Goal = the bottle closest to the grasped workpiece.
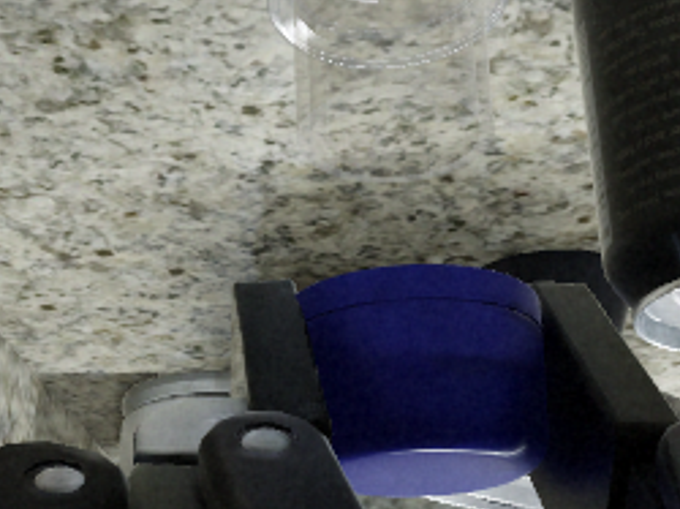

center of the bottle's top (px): (394, 136)
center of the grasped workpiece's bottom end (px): (408, 309)
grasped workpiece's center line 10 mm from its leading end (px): (414, 390)
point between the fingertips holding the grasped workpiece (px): (399, 352)
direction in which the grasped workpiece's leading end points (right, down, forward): [0.01, -0.92, 0.38]
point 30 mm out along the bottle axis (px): (406, 355)
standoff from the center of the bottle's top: 25.7 mm
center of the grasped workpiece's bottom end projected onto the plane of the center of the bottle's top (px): (398, 121)
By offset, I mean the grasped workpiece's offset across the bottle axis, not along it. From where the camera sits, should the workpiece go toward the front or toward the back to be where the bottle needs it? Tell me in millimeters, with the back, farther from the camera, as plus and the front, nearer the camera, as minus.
+3.9 mm
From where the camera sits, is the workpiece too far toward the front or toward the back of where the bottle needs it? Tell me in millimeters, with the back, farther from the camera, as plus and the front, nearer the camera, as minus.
-3.9 mm
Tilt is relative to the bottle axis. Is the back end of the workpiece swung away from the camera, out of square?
Yes
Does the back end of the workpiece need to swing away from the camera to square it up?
No
